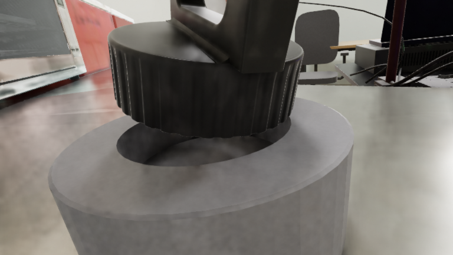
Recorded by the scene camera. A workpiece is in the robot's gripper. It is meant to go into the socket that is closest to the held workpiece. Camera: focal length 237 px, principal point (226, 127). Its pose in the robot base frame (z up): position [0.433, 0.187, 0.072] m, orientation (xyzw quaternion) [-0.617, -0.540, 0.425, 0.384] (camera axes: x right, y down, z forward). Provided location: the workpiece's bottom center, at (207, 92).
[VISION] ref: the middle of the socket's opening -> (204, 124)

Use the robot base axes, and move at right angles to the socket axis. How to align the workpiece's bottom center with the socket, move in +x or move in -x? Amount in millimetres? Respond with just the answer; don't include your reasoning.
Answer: +x, 2 mm

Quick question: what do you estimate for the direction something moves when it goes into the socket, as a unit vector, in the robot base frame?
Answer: [0.00, 0.00, -1.00]

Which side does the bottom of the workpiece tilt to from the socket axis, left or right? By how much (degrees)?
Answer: left, 10 degrees

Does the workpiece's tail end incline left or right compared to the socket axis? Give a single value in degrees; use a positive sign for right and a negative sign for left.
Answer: +10

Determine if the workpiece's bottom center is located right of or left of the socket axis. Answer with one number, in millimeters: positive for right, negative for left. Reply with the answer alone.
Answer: +3

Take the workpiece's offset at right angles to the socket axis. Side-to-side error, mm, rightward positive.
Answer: 3 mm

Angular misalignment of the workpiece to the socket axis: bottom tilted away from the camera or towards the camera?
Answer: away

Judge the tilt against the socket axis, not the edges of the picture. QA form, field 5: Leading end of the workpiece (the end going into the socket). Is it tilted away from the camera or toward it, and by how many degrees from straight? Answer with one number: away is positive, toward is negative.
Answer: 12°

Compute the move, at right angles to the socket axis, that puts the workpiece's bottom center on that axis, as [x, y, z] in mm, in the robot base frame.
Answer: [1.7, -2.7, 0.0]
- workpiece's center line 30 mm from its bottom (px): (211, 12)
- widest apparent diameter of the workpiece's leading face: 177 px
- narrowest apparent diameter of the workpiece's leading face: 73 px
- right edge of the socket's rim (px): (285, 113)
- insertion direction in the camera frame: [0.11, 0.93, 0.34]
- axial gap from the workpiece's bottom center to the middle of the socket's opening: 13 mm
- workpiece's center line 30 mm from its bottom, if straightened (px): (195, 12)
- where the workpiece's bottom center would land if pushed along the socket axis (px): (211, 122)
